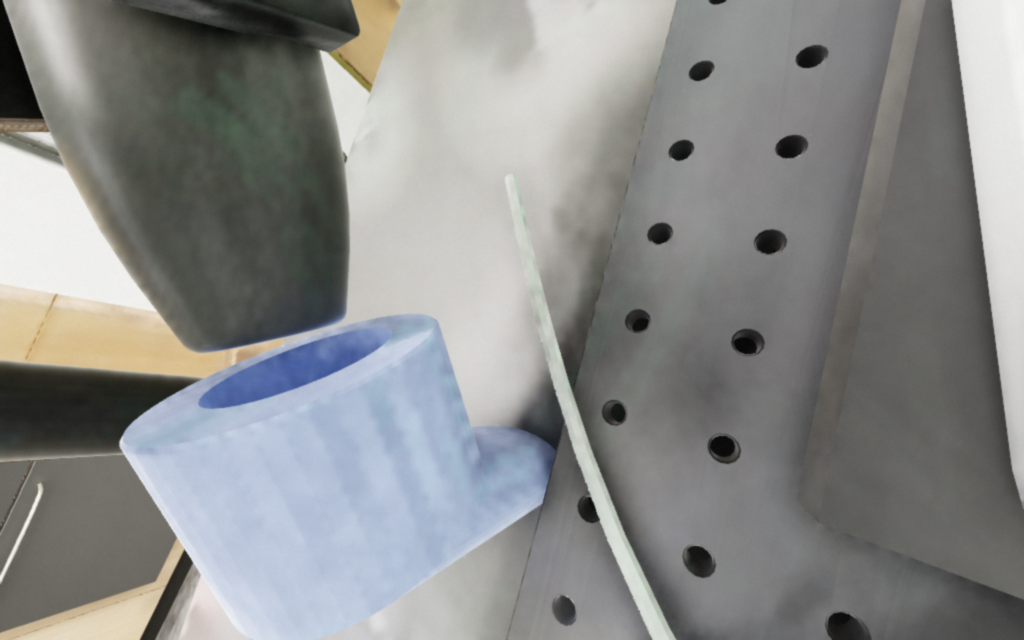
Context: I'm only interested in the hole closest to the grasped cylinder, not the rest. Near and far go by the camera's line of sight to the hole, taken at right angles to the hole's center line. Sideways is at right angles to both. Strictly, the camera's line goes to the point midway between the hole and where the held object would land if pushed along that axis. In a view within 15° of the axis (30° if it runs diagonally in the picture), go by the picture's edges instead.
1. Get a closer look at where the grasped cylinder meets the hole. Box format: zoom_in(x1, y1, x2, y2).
zoom_in(0, 0, 560, 560)
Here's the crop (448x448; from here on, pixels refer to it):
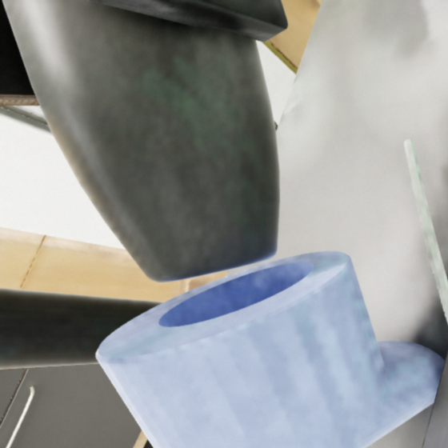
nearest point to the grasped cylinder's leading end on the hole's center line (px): (234, 267)
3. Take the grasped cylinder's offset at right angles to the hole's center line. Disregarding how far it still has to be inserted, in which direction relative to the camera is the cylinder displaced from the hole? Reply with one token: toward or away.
away
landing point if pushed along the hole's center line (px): (230, 290)
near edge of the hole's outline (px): (253, 304)
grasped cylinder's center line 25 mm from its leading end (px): (190, 160)
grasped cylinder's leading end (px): (220, 269)
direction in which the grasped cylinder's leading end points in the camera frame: [0.19, 0.97, 0.13]
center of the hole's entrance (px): (244, 288)
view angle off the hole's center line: 77.8°
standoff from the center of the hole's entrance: 5.4 mm
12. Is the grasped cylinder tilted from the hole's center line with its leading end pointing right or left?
left
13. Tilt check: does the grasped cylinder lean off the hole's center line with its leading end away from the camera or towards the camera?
towards
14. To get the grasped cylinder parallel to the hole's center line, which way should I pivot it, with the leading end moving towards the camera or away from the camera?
away
